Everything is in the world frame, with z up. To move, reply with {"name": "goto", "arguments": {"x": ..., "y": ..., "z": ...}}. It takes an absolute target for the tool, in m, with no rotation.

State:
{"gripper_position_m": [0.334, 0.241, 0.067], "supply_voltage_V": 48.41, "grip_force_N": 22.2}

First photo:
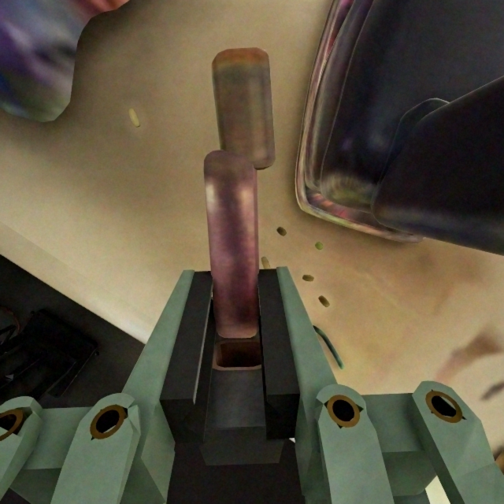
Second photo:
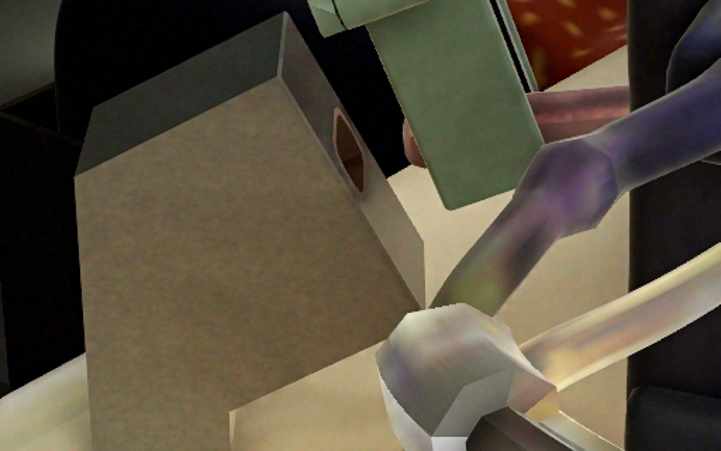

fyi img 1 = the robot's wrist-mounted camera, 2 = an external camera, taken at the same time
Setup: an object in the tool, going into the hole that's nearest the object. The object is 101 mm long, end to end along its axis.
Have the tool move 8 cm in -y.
{"name": "goto", "arguments": {"x": 0.334, "y": 0.161, "z": 0.067}}
